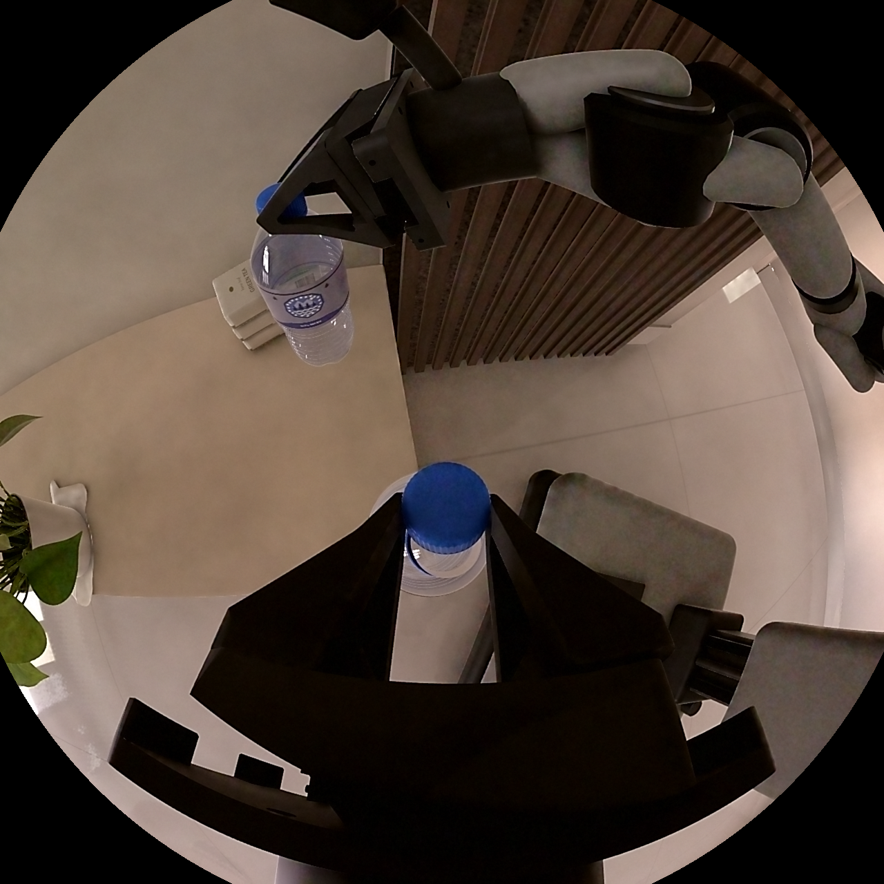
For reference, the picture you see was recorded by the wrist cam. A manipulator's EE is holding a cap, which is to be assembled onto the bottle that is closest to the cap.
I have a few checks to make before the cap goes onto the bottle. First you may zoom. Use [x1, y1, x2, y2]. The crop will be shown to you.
[370, 410, 560, 600]
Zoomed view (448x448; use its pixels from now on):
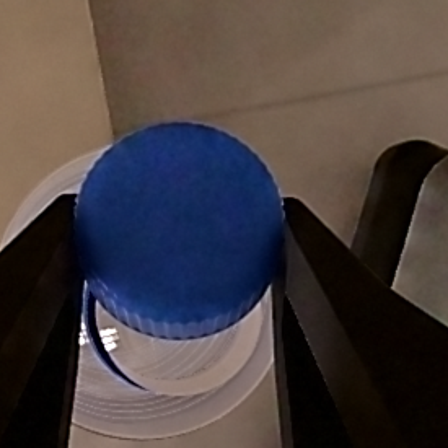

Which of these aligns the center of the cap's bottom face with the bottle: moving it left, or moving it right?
right

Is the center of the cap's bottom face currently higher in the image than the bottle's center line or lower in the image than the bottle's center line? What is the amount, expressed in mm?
higher, 11.8 mm

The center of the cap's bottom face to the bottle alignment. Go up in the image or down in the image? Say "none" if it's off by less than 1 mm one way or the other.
down

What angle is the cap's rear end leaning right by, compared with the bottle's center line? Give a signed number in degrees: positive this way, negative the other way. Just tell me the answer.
-8.4

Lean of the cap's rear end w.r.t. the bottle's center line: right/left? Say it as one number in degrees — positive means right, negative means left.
-8.4

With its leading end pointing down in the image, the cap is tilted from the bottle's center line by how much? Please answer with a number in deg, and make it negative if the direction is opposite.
15.6
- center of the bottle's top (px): (182, 316)
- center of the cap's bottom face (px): (178, 242)
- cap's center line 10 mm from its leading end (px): (179, 222)
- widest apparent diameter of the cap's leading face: 200 px
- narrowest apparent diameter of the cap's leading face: 191 px
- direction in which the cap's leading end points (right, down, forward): [0.01, 0.46, 0.89]
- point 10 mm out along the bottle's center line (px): (193, 323)
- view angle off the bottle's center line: 11.0°
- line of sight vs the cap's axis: 15.2°

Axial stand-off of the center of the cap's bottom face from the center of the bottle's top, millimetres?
Unclear when looking along the axis: about 0 to 14 mm. A look from the side would help.
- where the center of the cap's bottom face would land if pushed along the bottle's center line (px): (171, 241)
